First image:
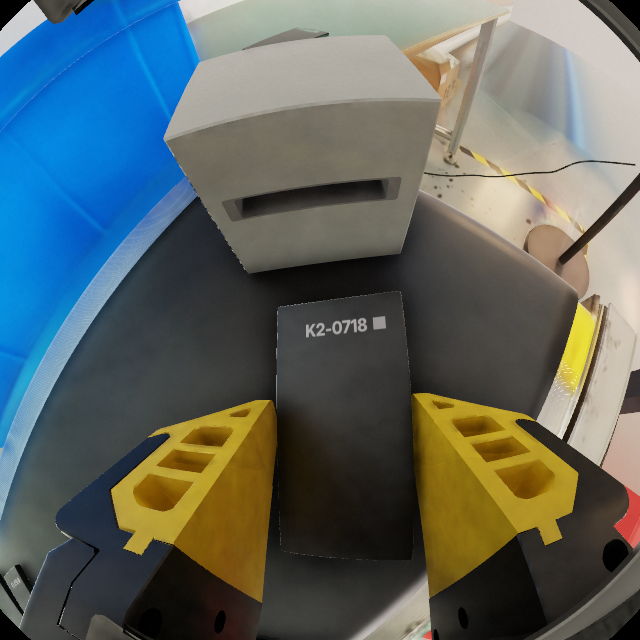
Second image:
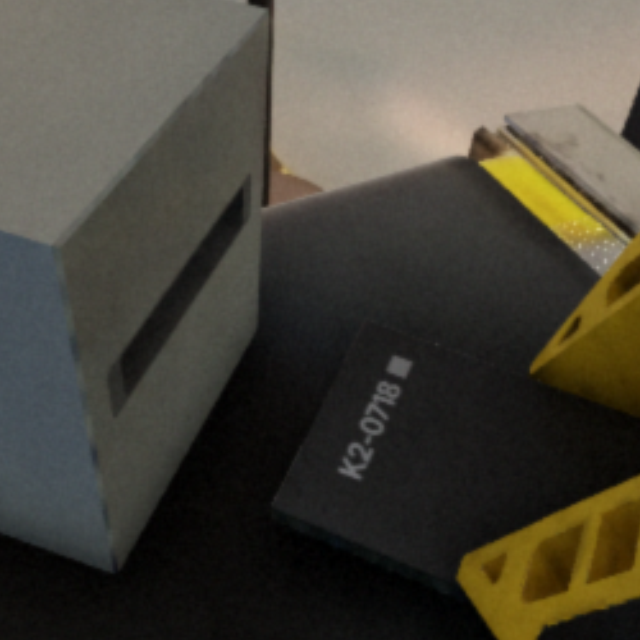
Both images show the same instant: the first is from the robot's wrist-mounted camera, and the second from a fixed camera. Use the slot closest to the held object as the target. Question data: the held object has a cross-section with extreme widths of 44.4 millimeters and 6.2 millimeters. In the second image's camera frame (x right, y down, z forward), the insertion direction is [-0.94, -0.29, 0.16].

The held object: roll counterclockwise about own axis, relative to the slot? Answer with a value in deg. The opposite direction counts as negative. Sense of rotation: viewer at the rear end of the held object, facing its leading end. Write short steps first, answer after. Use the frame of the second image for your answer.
Across its leading end, its midline runs from (270, 513) to (364, 325)
Matched to the slot, that would run from (270, 500) to (362, 340)
So it's rolled about 13° counterclockwise
Final answer: 13
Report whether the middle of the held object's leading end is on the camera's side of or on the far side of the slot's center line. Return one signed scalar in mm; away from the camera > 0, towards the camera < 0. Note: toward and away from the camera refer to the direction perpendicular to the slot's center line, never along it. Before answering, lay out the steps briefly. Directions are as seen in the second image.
The second image: leading end at (320, 413), slot at (189, 283)
The first image: leading end at (338, 301), slot at (312, 197)
Let g be the gap along the axis, d the offset away from the second image's camera, and s the offset downward in the second image
s ≈ 15.5 mm
In the second image it looks 30.7 mm out along the axis: 0.94 g + 0.33 d - 0.02 s = 30.7
In the first image it looks 4.4 mm across the axis (right is positive): 0.68 d - 0.73 s = 4.4
Solving: g = 24.9 mm, d = 23.1 mm
Final answer: 23.1
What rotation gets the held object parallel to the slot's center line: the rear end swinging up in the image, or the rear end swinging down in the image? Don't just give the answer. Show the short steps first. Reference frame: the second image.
Leading end at (320, 413)
30 mm back along its center line: (469, 471)
If it were straight, that would be at (472, 461)
The difference has a component of 10.4 px down in the image
At about 5.4 px/mm, that's 10.4 / 5.4 = 1.9 mm
Its rear end leans asin(1.9 / 30) = 4° that way, so its leading end points up in the image
Final answer: up
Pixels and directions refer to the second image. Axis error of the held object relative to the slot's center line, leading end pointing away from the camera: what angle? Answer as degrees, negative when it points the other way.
3
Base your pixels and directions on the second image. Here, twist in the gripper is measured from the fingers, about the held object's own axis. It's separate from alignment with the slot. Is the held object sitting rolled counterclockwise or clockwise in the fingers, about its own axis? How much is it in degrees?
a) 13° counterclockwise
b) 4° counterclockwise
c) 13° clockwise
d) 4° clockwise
a
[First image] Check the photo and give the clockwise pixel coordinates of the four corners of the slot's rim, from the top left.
(233, 200), (389, 179), (386, 198), (242, 218)
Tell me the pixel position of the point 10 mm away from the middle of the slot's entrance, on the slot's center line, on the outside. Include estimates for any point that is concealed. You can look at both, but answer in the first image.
(315, 221)
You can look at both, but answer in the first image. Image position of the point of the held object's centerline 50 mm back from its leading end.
(343, 448)
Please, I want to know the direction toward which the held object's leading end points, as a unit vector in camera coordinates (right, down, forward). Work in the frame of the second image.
[-0.91, -0.34, 0.22]
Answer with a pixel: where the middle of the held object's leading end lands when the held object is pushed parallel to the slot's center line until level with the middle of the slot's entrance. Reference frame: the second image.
(202, 376)
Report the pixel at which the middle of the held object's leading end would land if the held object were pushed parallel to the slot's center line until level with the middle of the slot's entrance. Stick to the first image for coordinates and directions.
(329, 243)
